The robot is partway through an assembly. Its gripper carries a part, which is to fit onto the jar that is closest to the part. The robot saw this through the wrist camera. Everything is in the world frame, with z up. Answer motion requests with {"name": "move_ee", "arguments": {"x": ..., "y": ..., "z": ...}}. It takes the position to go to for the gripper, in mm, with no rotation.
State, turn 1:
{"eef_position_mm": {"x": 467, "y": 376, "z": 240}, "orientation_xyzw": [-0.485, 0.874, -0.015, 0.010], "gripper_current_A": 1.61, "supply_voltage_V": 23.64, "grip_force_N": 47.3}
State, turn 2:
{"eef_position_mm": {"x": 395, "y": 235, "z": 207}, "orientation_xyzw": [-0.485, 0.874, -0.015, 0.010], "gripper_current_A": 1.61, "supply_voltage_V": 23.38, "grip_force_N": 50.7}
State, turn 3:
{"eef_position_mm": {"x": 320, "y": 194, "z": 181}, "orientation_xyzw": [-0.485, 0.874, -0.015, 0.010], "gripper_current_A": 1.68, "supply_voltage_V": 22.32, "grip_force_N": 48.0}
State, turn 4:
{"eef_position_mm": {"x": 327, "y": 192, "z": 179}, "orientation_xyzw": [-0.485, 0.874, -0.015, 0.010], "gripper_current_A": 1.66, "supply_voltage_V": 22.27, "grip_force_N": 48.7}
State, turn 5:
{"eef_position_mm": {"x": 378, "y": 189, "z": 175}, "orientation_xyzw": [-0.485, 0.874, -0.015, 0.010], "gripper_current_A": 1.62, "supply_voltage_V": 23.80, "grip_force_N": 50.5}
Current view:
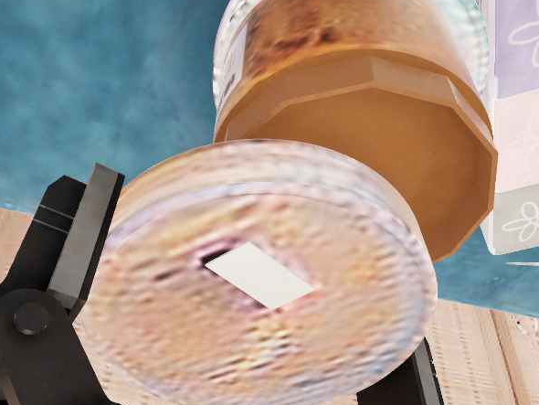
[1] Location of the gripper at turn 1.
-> {"x": 467, "y": 376, "z": 240}

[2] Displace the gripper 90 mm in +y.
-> {"name": "move_ee", "arguments": {"x": 378, "y": 279, "z": 175}}

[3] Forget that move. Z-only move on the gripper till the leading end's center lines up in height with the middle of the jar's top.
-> {"name": "move_ee", "arguments": {"x": 378, "y": 189, "z": 154}}
